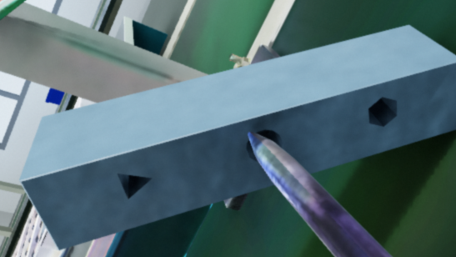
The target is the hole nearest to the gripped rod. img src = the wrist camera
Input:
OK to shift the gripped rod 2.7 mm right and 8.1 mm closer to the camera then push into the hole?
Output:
No. That move goes the wrong way. Tilt the gripped rod's tail end 11° left and 3° farther from the camera, pivoting on its leading end. Shift the gripped rod 2.7 mm right and 8.1 mm farther from the camera. Then guide it straight in.
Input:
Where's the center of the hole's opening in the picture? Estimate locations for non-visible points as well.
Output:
(264,146)
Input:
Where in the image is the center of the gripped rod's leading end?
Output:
(250,134)
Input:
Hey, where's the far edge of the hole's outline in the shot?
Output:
(270,160)
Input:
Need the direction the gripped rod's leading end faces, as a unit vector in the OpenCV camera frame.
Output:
[-0.45, -0.33, 0.83]
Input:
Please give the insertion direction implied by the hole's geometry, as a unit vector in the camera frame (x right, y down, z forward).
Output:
[-0.29, -0.45, 0.85]
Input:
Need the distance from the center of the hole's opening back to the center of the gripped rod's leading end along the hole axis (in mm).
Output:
2.4 mm
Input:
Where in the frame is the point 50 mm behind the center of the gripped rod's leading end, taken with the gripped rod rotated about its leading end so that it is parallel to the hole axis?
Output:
(295,248)
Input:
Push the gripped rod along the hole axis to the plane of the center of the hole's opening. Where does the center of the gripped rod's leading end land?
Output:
(249,130)
